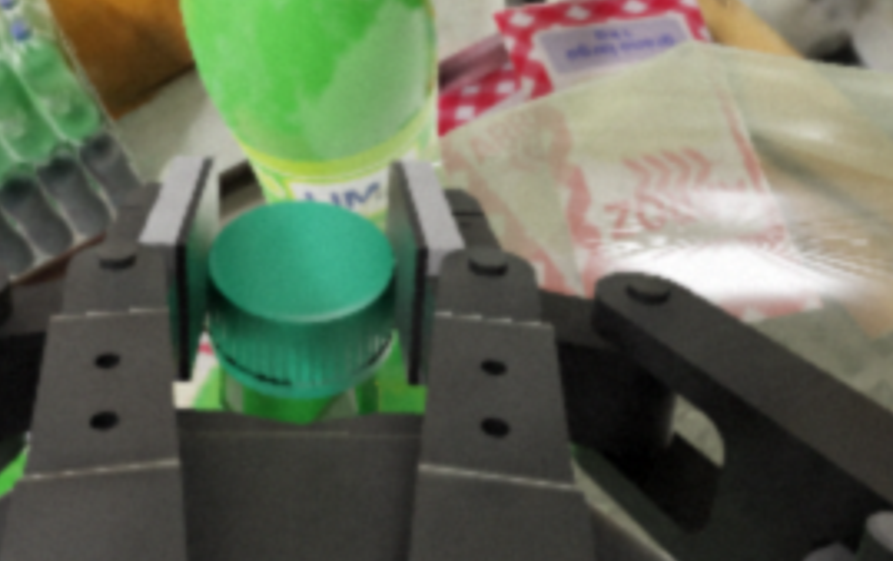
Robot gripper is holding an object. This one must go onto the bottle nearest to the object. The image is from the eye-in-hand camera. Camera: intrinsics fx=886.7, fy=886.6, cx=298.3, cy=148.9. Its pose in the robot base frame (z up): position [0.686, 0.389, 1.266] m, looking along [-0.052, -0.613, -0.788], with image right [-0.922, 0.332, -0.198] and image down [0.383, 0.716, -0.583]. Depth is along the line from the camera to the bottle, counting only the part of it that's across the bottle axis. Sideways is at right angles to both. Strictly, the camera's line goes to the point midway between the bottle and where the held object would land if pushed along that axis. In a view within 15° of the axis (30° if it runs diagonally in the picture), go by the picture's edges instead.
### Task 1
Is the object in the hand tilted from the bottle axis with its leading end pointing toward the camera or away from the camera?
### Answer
Toward

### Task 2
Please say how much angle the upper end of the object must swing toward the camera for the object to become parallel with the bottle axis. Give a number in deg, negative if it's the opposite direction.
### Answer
13.5

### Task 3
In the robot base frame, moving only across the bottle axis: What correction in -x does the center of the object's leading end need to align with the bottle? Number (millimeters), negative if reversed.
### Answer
-7

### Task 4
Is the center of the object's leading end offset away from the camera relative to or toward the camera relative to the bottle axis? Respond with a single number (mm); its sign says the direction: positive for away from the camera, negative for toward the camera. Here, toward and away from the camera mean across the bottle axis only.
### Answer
-3

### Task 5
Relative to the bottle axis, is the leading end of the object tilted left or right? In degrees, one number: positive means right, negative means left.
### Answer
-18.3

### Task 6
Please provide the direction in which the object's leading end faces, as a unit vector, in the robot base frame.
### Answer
[0.29, 0.25, -0.92]

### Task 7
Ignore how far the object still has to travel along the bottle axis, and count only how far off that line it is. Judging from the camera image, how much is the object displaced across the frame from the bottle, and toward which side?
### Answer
7 mm toward the right

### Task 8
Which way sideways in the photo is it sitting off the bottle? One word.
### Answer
right

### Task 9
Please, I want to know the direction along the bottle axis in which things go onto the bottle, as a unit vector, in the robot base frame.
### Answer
[0.00, 0.00, -1.00]
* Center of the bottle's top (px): (281, 371)
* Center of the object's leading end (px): (300, 326)
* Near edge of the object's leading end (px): (344, 392)
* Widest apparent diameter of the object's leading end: 185 px
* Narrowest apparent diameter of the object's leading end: 134 px
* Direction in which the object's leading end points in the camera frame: [0.00, 0.83, 0.56]
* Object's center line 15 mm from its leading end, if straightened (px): (282, 285)
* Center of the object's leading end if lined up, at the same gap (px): (258, 329)
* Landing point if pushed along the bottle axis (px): (320, 369)
